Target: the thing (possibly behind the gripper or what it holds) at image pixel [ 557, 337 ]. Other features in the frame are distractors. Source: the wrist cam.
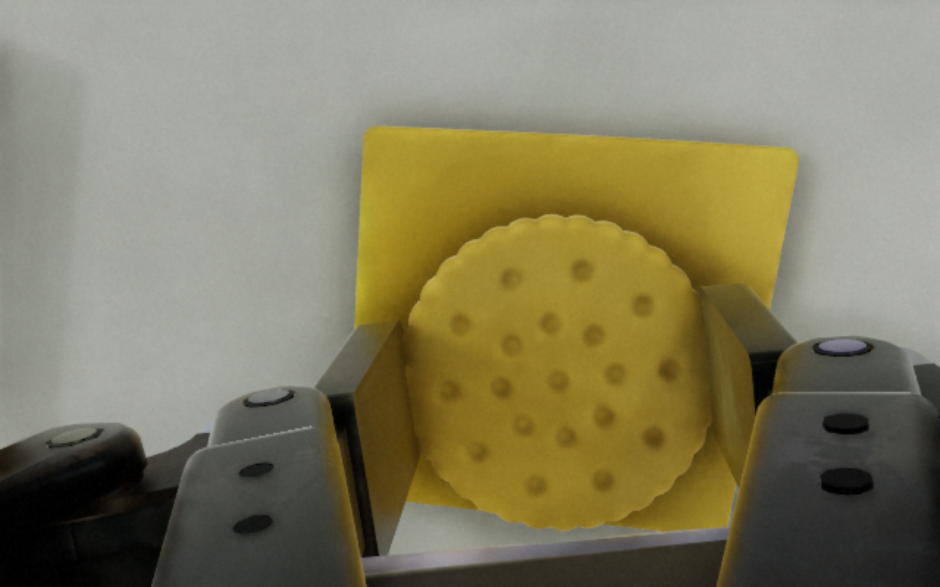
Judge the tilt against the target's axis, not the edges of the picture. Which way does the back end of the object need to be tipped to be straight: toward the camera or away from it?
The back end needs to be tipped away from the camera.
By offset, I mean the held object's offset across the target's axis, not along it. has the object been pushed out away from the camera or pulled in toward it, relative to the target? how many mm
pushed out away from the camera, 3.0 mm
